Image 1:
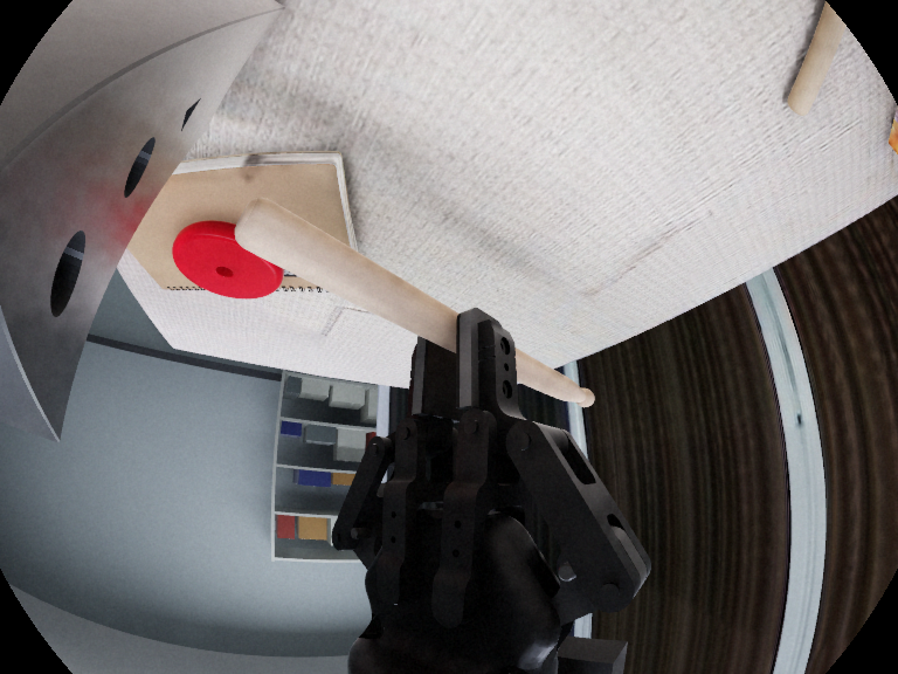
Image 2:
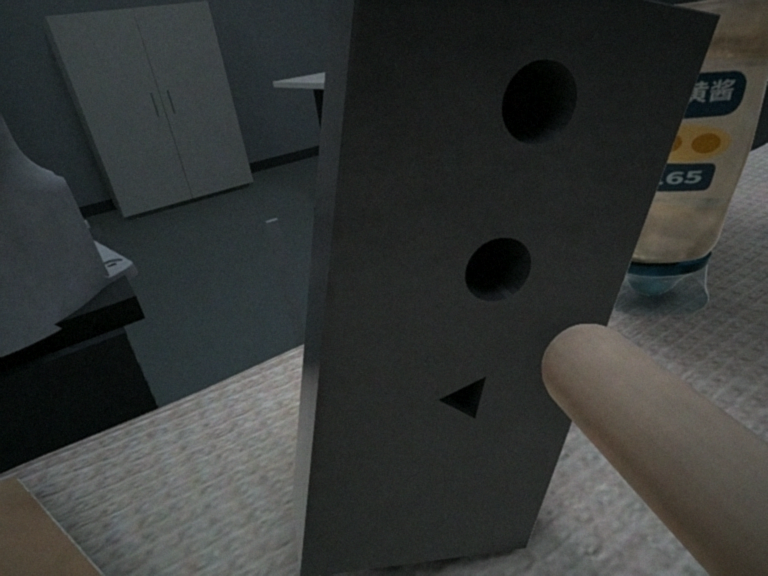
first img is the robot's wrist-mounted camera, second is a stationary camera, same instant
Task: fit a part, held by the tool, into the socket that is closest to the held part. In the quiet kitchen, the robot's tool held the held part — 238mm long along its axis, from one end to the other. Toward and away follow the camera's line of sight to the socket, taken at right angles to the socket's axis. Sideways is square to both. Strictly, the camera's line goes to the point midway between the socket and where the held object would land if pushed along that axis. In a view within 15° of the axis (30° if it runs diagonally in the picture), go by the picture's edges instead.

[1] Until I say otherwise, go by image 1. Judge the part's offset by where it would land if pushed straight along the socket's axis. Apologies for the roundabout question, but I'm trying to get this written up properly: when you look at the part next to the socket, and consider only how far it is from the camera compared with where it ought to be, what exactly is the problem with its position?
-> It's too far from the camera
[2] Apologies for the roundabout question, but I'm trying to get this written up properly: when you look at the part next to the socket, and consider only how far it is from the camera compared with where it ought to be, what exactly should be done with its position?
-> Move it closer to the camera
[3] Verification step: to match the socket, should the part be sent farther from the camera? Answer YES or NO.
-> NO
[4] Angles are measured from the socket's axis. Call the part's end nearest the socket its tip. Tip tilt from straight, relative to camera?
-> 2° away from the camera.
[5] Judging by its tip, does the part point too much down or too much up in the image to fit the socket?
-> up
